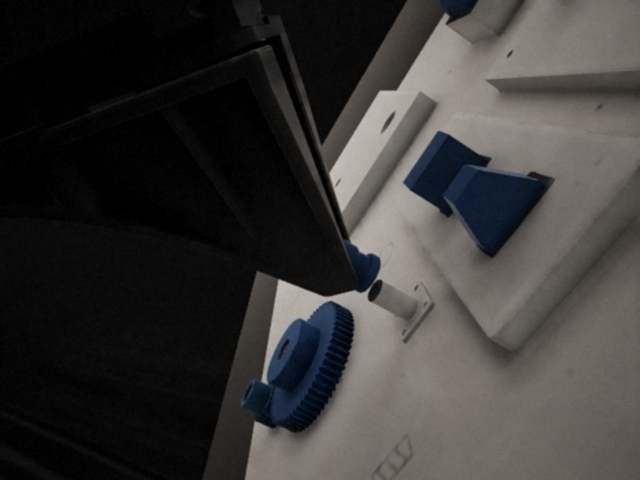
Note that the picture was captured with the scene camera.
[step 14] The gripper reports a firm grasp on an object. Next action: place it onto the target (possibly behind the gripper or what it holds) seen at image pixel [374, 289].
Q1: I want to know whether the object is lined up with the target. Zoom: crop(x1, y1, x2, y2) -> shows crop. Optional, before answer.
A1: crop(340, 220, 440, 320)
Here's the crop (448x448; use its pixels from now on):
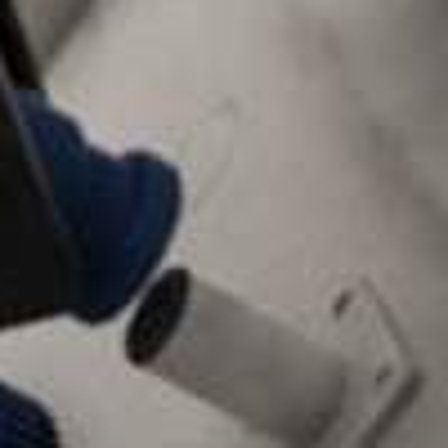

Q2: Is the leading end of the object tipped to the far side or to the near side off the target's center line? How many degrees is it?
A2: far side, 1 degree

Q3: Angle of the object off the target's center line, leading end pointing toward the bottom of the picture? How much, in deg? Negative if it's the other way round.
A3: -1

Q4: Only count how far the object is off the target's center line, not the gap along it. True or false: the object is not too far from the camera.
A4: False

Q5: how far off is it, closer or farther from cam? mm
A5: farther, 2 mm

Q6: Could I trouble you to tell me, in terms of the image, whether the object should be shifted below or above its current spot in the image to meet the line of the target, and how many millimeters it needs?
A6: Below, 4 mm

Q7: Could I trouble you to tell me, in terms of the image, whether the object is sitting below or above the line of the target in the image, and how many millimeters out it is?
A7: Above, 4 mm

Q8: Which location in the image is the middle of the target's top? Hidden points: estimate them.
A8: (153, 312)

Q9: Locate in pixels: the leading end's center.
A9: (132, 246)

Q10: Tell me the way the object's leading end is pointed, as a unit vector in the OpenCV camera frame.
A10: [0.86, 0.47, 0.21]

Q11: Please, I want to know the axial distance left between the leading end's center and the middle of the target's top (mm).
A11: 3 mm

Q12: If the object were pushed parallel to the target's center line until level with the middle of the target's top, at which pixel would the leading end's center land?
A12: (166, 265)
